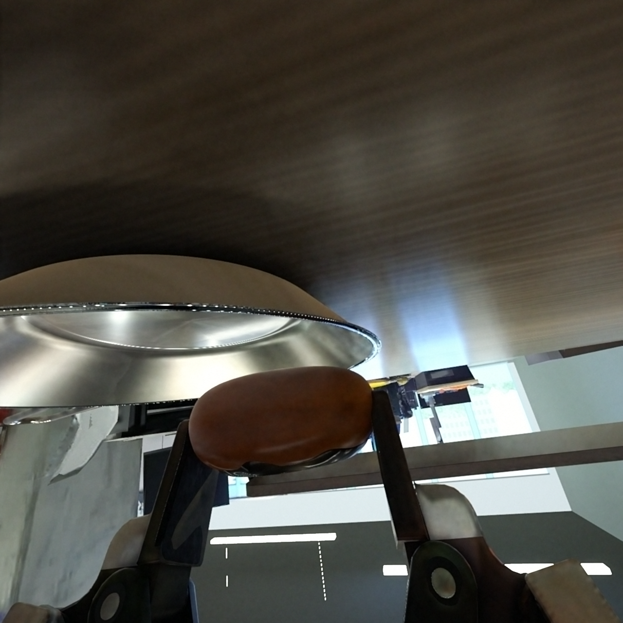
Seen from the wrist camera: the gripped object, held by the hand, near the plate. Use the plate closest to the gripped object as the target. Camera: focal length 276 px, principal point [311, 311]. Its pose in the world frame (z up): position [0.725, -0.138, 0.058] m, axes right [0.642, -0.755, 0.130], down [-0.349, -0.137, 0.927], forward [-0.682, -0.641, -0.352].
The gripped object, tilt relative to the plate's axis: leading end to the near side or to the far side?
far side

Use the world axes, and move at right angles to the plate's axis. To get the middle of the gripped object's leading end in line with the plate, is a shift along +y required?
yes

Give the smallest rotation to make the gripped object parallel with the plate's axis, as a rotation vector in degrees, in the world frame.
[1, -2, 0]

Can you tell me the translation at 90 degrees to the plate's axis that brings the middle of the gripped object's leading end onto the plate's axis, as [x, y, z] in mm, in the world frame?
[-17.7, 29.4, 0.0]

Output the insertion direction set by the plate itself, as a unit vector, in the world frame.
[0.00, 0.00, -1.00]
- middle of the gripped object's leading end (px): [283, 381]
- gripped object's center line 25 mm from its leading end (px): [291, 456]
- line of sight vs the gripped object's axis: 81°
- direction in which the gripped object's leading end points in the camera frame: [-0.14, -0.91, 0.39]
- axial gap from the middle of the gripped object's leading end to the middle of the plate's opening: 4.3 mm
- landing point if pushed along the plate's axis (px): [282, 370]
